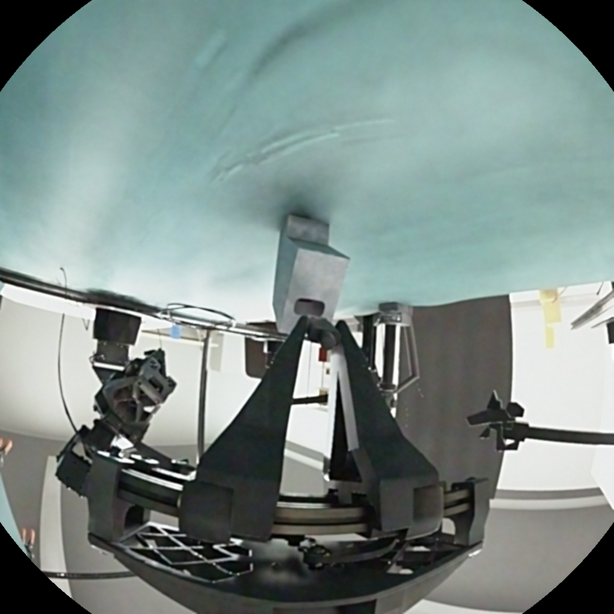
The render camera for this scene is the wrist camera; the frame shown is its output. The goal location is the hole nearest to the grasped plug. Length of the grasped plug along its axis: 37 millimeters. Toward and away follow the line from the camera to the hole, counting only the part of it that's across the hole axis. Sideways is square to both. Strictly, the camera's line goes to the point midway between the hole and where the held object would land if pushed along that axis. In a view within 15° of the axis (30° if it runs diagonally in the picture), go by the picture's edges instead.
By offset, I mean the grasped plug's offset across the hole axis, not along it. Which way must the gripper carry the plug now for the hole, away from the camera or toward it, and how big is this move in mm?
Toward the camera, 6 mm.
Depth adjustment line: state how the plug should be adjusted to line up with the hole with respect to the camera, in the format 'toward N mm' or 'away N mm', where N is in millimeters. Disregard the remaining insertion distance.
toward 6 mm
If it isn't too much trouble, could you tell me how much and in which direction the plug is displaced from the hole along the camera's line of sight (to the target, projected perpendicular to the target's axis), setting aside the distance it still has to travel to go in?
6 mm away from the camera
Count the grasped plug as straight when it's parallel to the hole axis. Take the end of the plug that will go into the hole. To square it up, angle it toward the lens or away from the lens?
Toward the lens
